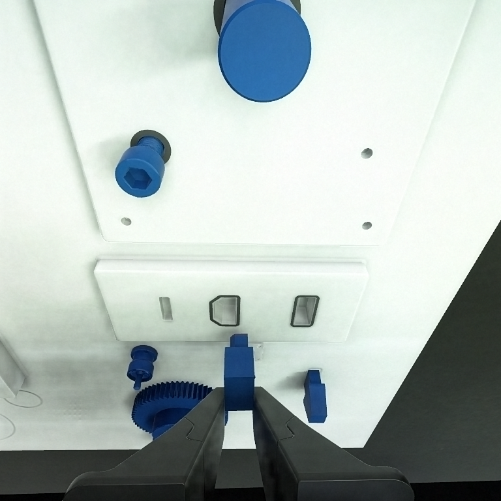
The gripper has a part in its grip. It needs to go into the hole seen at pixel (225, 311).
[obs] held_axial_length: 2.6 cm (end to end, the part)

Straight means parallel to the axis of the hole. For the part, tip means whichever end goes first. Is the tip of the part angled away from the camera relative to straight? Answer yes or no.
yes

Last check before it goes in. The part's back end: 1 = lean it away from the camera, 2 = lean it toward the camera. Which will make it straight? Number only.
1

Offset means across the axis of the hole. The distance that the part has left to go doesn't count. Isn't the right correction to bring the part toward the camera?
Yes

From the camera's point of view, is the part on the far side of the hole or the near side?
The far side

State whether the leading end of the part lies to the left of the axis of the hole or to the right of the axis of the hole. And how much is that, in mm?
7 mm right

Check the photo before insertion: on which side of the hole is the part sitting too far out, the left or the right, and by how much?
The right, 7 mm

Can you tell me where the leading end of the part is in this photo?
(238, 346)

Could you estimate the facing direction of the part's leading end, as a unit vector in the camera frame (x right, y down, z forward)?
[-0.03, -0.52, 0.85]

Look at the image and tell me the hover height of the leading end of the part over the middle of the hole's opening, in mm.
10

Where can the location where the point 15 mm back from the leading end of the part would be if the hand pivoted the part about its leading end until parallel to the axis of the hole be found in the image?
(238, 376)

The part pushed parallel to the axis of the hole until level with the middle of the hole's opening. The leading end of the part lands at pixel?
(239, 328)
